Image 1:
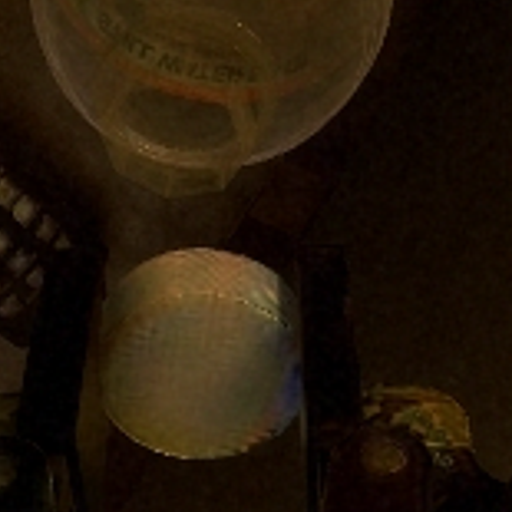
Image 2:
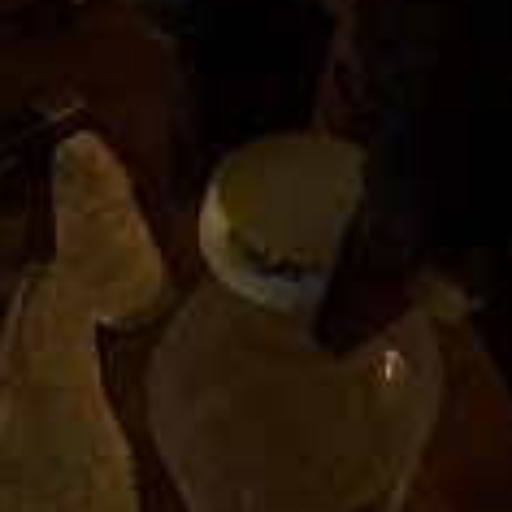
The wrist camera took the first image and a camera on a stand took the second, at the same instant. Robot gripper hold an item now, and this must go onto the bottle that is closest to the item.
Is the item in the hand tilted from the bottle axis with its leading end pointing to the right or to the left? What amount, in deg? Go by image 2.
11° left
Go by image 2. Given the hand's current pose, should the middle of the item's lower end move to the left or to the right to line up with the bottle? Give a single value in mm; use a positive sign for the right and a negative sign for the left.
0
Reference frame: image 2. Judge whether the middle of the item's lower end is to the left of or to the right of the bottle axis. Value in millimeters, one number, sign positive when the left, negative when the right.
0
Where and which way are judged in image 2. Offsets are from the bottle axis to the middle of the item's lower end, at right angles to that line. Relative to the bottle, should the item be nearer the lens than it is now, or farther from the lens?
Farther
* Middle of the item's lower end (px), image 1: (202, 335)
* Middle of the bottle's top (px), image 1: (174, 139)
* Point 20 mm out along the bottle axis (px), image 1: (154, 224)
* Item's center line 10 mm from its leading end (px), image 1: (201, 381)
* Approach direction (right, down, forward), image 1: [0.10, -0.70, 0.71]
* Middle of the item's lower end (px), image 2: (300, 236)
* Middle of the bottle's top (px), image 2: (303, 284)
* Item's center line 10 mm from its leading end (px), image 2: (313, 201)
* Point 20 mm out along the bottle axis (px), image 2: (303, 229)
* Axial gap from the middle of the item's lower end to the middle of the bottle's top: 34 mm
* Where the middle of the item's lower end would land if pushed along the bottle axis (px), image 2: (301, 333)
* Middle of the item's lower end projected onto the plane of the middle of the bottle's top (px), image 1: (230, 179)
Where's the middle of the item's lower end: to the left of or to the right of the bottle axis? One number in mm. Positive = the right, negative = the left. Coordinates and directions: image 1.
10
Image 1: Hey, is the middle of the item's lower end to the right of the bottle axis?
Yes
